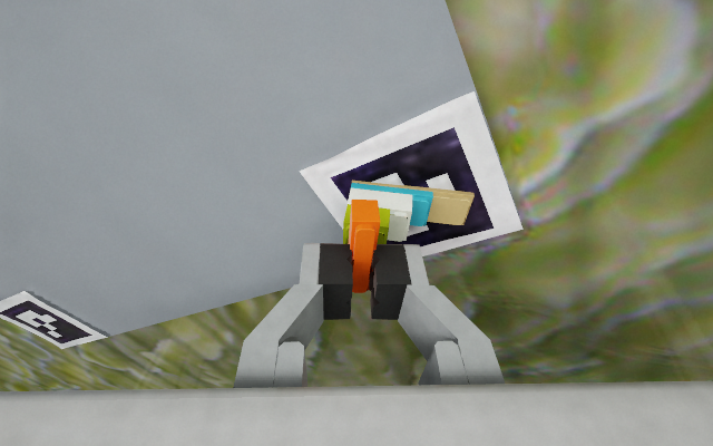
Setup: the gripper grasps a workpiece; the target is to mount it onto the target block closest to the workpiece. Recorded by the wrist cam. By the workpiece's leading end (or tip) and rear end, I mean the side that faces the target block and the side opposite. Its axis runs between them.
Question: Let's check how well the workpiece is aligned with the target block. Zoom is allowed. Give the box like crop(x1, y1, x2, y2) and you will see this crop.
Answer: crop(290, 140, 440, 290)
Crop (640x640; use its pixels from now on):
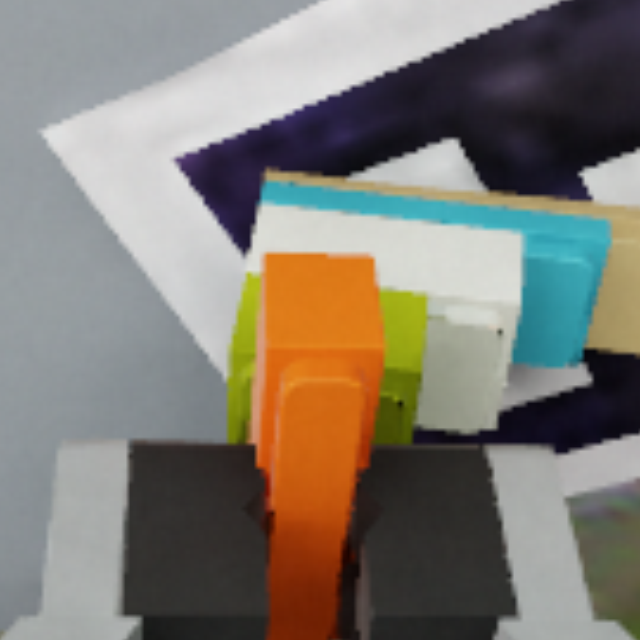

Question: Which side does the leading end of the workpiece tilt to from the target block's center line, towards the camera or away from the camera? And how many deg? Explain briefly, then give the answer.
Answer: Leading end at [301, 414]
10 mm back along its center line: [307, 514]
If it were straight, that would be at [285, 514]
The difference has a component of 2.1 px towards the camera
At about 9.05 px/mm, that's 2.1 / 9.05 = 0.2 mm
Its rear end leans asin(0.2 / 10) = 1° that way, so its leading end points away from the camera
So: away, 1°

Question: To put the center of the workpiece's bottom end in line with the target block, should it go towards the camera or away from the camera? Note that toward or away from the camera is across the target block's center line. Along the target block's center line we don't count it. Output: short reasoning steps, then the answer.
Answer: Leading end at [301, 414], target block at [317, 443]
Gap along the axis ≈ 5.4 mm
Pushed straight on, it lands at [309, 365]
Its miss has a component of 76.0 px towards the camera
Scale that way ≈ 8.62 px/mm
Offset = 76.0 / 8.62 = 8.8 mm
So: away

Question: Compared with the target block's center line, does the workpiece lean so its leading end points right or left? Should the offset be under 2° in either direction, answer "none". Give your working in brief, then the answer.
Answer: Leading end at [301, 414]
10 mm back along its center line: [307, 514]
If it were straight, that would be at [285, 514]
The difference has a component of 22.5 px right
At about 13.95 px/mm, that's 22.5 / 13.95 = 1.6 mm
Its rear end leans asin(1.6 / 10) = 9° that way, so its leading end points left
So: left

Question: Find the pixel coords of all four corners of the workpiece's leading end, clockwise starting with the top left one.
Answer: [263, 250], [374, 254], [333, 548], [241, 546]

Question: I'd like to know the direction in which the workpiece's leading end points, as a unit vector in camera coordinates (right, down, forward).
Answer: [-0.04, -0.68, 0.73]

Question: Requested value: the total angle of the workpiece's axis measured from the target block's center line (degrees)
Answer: 9°
